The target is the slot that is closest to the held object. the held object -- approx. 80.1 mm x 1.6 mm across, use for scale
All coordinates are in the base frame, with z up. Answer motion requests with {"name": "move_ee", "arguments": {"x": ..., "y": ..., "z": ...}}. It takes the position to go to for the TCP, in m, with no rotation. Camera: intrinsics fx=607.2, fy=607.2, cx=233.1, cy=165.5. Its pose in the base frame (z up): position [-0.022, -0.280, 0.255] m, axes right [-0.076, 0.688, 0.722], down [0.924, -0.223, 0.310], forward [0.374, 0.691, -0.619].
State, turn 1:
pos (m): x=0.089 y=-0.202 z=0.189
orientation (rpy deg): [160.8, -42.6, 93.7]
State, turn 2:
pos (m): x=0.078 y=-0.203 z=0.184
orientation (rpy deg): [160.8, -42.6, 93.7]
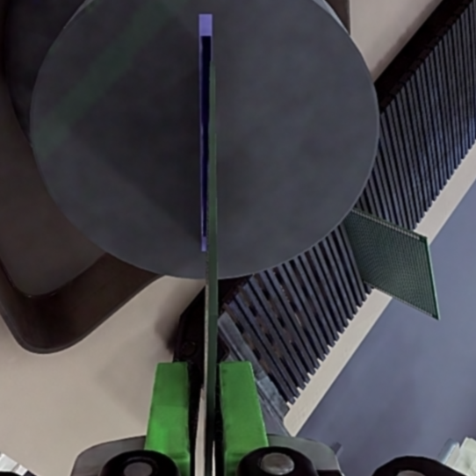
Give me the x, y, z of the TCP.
x=0.078 y=-0.203 z=0.184
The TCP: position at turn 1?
x=0.089 y=-0.202 z=0.189
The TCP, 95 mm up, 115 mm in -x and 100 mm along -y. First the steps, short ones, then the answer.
Now at x=0.078 y=-0.203 z=0.184
Move by x=-0.115 y=-0.100 z=0.095
x: 0.078 - 0.115 = -0.037
y: -0.203 - 0.100 = -0.303
z: 0.184 + 0.095 = 0.279
Final answer: {"name": "move_ee", "arguments": {"x": -0.037, "y": -0.303, "z": 0.279}}
